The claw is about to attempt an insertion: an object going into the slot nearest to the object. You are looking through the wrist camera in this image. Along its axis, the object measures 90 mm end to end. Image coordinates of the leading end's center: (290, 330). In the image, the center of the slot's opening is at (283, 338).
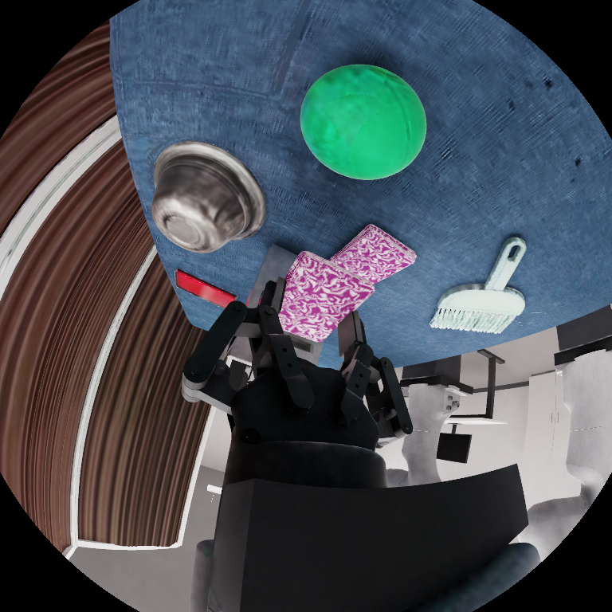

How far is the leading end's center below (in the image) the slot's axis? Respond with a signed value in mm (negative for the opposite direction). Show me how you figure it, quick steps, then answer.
Leading end at (290, 330), slot at (283, 338)
Gap along the axis ≈ 15.9 mm
Pushed straight in, it lands at (284, 333)
Its miss has a component of 3.6 px up in the image
Scale that way ≈ 1.0 px/mm
Offset = 3.6 / 1.0 = 3.6 mm
Final answer: -3.6

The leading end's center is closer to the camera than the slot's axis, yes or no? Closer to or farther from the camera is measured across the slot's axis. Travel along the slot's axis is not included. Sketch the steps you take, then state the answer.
Leading end at (290, 330), slot at (283, 338)
Gap along the axis ≈ 15.9 mm
Pushed straight in, it lands at (284, 333)
Its miss has a component of 3.3 px farther from the camera
Scale that way ≈ 0.92 px/mm
Offset = 3.3 / 0.92 = 3.6 mm
Final answer: No

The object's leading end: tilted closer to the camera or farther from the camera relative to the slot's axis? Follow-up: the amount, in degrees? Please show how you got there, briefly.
Leading end at (290, 330)
50 mm back along its center line: (315, 301)
If it were straight, that would be at (315, 319)
The difference has a component of 8.7 px farther from the camera
At about 1.09 px/mm, that's 8.7 / 1.09 = 8.0 mm
Its back end leans asin(8.0 / 50) = 9° that way, so its leading end points closer to the camera
Final answer: Closer, 9 degrees

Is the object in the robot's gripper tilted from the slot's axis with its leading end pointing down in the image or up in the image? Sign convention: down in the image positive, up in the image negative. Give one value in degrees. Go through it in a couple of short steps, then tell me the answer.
Leading end at (290, 330)
50 mm back along its center line: (315, 301)
If it were straight, that would be at (315, 319)
The difference has a component of 16.9 px up in the image
At about 1.29 px/mm, that's 16.9 / 1.29 = 13.1 mm
Its back end leans asin(13.1 / 50) = 15° that way, so its leading end points down in the image
Final answer: 15
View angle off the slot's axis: 23 degrees
